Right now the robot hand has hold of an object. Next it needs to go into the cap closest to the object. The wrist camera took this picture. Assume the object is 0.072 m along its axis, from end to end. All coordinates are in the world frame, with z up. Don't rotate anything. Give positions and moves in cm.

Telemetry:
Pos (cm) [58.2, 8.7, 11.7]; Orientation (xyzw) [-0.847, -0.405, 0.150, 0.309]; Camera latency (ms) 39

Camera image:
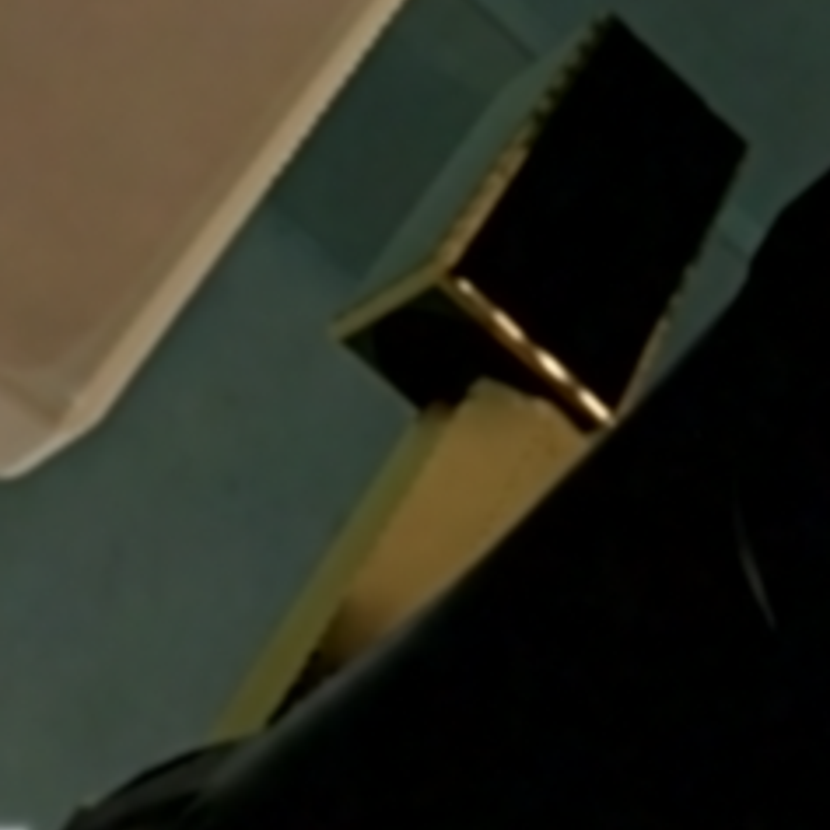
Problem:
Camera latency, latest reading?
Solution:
39 ms
